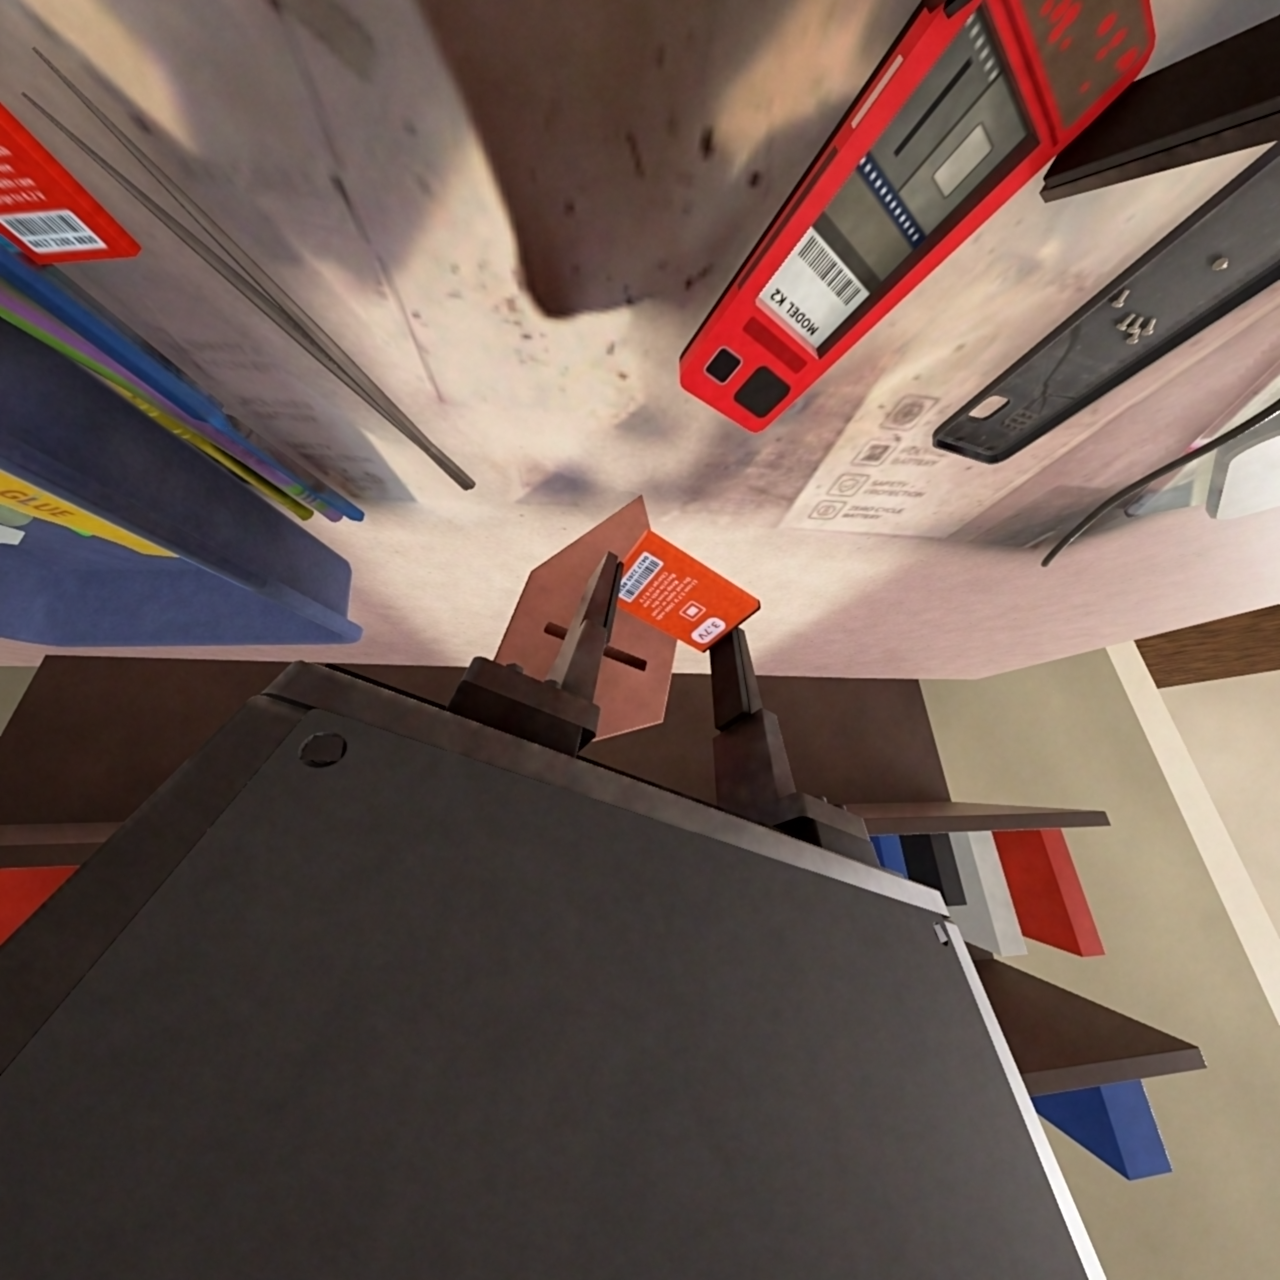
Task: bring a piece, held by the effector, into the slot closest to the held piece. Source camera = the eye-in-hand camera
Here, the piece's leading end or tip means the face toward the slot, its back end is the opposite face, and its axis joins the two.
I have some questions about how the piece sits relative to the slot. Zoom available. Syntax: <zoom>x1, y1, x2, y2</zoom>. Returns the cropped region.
<zoom>520, 490, 760, 730</zoom>
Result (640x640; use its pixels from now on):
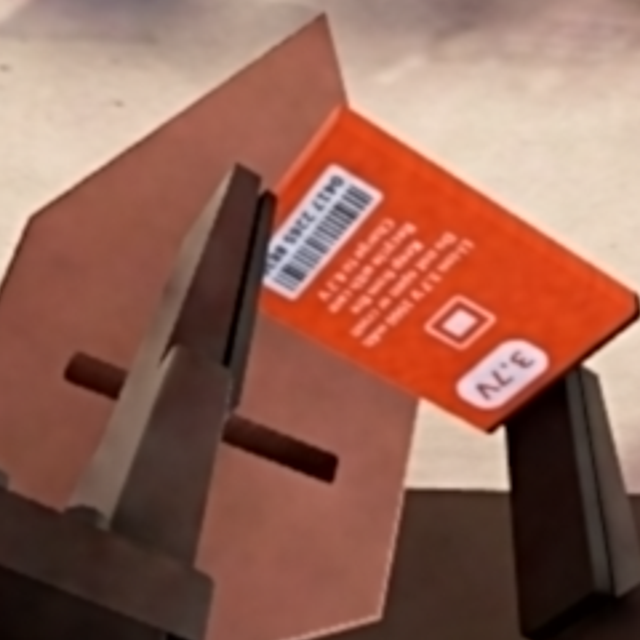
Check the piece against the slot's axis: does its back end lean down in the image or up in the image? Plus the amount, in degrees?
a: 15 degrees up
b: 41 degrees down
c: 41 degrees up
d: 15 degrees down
a
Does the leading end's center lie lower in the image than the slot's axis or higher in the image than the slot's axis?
Higher
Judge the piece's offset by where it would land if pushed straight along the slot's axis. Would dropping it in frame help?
Yes
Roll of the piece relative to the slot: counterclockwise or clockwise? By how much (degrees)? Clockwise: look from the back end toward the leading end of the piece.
4 degrees clockwise
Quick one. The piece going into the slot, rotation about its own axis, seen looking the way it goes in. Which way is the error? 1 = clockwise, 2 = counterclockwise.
1
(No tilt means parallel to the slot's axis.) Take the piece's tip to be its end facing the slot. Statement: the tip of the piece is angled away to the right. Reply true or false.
false
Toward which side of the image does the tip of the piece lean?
Left
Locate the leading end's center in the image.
(359, 354)
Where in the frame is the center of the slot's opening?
(208, 420)
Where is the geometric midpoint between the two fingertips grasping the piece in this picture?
(400, 312)
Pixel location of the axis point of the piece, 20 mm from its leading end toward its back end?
(437, 276)
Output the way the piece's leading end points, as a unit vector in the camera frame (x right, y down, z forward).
[-0.53, 0.52, 0.67]
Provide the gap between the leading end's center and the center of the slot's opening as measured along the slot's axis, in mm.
34
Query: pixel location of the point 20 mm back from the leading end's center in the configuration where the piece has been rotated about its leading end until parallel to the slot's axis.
(428, 304)
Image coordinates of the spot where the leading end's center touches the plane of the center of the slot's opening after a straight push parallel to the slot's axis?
(272, 418)
